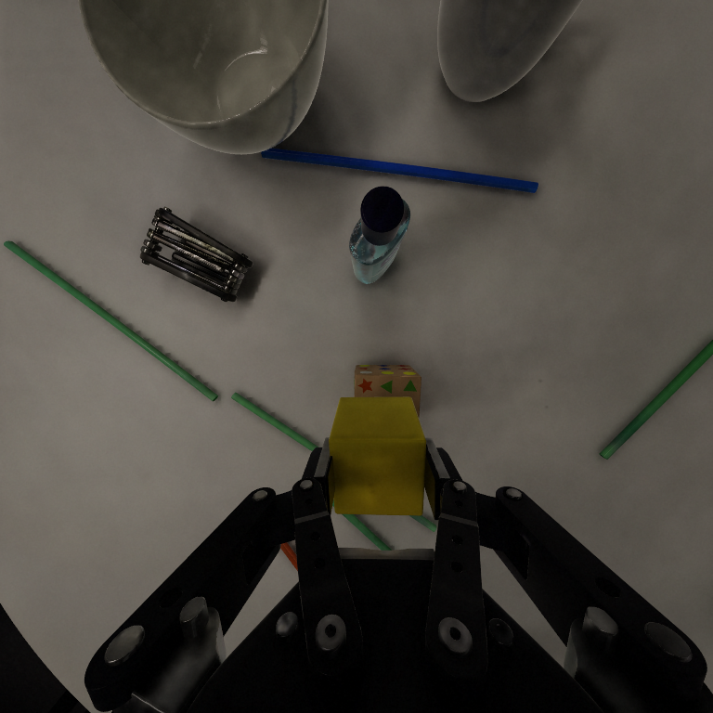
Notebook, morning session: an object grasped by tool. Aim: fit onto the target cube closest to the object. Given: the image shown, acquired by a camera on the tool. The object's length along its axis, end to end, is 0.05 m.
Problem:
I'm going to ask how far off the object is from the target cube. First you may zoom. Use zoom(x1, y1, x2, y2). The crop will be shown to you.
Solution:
zoom(280, 340, 450, 510)
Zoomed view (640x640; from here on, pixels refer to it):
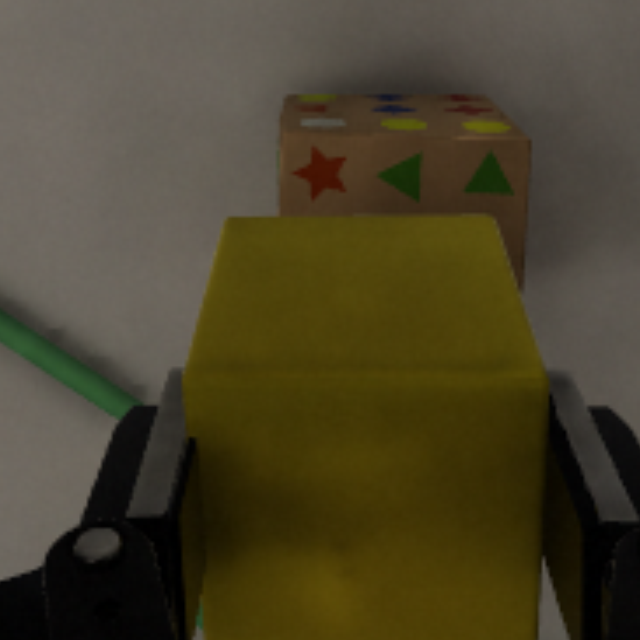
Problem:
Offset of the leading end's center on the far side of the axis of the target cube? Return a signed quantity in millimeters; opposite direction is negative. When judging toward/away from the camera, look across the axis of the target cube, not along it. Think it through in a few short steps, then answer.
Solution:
Leading end at [360, 330], target cube at [401, 257]
Gap along the axis ≈ 27.8 mm
Pushed straight on, it lands at [355, 279]
Its miss has a component of 15.4 px away from the camera
Scale that way ≈ 4.47 px/mm
Offset = 15.4 / 4.47 = 3.4 mm
=> 3.4
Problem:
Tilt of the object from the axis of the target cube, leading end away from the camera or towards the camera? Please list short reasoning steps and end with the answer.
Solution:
Leading end at [360, 330]
30 mm back along its center line: [363, 436]
If it were straight, that would be at [366, 406]
The difference has a component of 31.2 px away from the camera
At about 5.96 px/mm, that's 31.2 / 5.96 = 5.2 mm
Its tail end leans asin(5.2 / 30) = 10° that way, so its leading end points towards the camera
=> Towards
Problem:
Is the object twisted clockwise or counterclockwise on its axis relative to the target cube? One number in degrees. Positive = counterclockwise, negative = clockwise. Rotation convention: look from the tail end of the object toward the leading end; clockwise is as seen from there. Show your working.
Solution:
Across its leading end, its midline runs from [230, 330] to [492, 330]
Matched to the target cube, that would run from [229, 324] to [491, 336]
So it's rolled about 3° counterclockwise
=> 3
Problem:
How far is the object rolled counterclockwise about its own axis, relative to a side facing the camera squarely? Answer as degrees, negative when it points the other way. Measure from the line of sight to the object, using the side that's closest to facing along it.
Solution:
-1
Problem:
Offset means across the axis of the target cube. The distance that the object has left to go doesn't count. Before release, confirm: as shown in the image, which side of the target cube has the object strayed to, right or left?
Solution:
Left
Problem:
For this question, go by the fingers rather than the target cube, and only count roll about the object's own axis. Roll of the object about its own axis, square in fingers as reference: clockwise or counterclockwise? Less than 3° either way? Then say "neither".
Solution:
neither
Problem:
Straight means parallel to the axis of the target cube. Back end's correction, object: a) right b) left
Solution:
a
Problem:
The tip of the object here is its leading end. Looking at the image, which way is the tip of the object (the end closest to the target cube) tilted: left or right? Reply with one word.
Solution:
right
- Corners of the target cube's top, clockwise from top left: [280, 130], [533, 139], [519, 380], [274, 369]
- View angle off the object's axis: 33°
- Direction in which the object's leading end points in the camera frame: [0.05, -0.30, 0.95]
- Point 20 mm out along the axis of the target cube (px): [409, 290]
